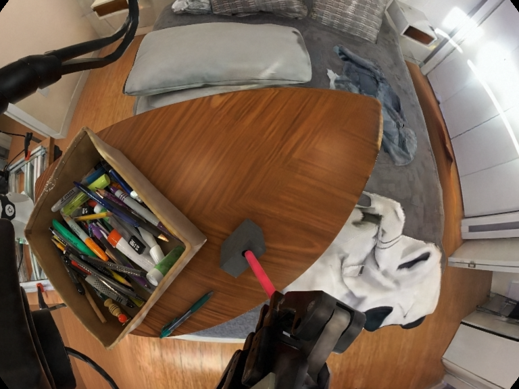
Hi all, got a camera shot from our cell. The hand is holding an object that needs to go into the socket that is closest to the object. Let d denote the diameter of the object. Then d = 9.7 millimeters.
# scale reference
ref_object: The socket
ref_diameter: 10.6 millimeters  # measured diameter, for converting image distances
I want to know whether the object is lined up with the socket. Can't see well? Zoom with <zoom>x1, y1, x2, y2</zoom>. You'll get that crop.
<zoom>200, 200, 300, 300</zoom>
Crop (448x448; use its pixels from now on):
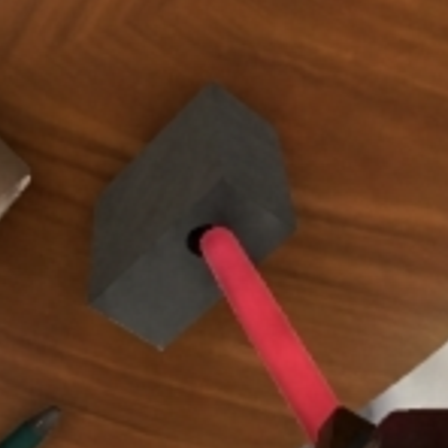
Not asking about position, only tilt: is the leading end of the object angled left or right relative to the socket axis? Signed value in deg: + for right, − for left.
-18
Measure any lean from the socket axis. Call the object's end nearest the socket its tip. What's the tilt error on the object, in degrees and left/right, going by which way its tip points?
18° left
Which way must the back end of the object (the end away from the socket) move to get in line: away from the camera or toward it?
Toward it
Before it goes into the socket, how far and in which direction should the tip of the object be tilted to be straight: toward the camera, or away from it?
6° away from the camera
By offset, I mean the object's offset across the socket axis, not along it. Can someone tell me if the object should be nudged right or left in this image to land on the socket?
It should be nudged left.
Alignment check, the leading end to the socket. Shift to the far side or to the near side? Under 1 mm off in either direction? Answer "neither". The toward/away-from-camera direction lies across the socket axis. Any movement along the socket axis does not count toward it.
far side
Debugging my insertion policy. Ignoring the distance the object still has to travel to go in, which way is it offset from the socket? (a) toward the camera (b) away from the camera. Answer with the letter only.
a
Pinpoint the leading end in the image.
(213, 236)
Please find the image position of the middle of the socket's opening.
(206, 241)
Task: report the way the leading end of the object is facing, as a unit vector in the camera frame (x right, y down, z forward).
[-0.40, -0.43, 0.81]
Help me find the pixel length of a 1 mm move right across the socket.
3.9
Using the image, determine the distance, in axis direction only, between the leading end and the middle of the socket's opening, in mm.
3.2
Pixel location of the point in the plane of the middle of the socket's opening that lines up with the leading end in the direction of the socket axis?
(212, 229)
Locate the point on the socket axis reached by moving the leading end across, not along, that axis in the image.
(206, 248)
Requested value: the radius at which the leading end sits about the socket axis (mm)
4.2
